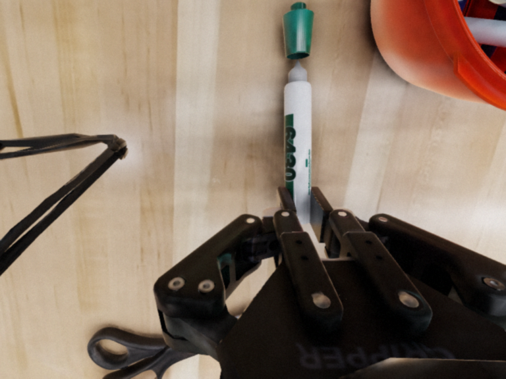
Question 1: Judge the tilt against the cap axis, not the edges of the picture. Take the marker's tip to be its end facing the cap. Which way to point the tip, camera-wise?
Toward the camera.
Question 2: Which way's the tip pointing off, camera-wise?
Away from the camera.
